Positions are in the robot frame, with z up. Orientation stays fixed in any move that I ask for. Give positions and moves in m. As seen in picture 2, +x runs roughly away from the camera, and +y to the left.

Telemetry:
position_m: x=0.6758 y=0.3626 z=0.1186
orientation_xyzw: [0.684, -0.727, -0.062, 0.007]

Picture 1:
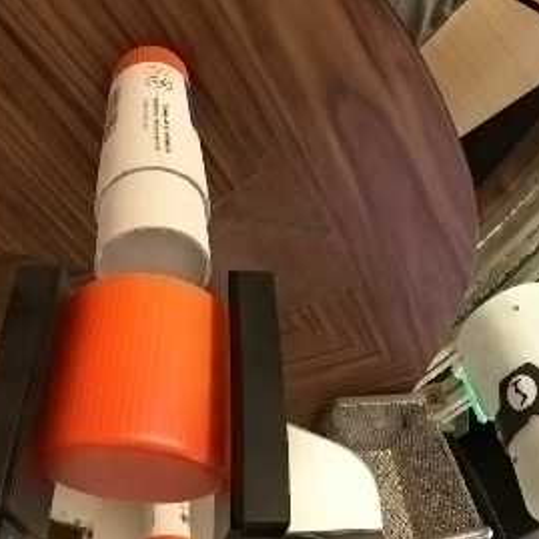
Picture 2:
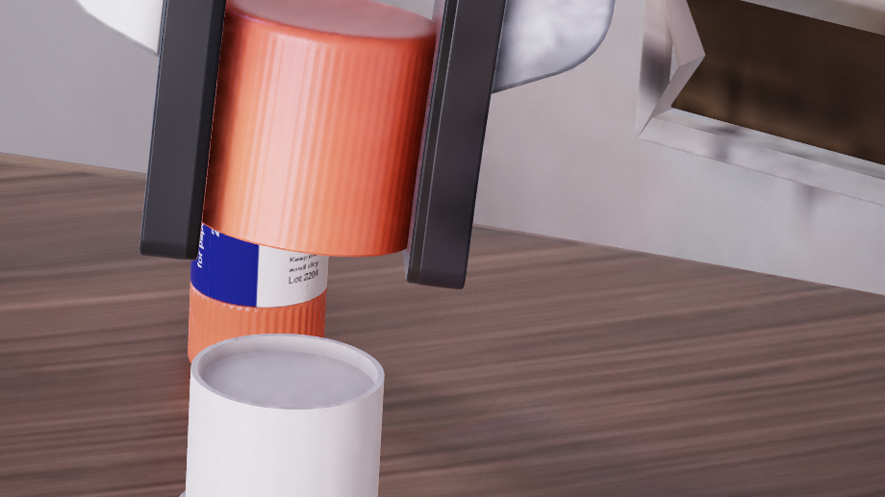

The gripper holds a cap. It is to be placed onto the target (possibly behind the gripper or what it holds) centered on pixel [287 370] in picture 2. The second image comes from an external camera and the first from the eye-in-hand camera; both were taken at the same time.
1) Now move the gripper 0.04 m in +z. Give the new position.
x=0.6758 y=0.3626 z=0.1586
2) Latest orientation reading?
[0.684, -0.727, -0.062, 0.007]
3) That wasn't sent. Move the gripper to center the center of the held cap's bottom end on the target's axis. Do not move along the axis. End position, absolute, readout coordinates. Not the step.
x=0.6853 y=0.3629 z=0.1186
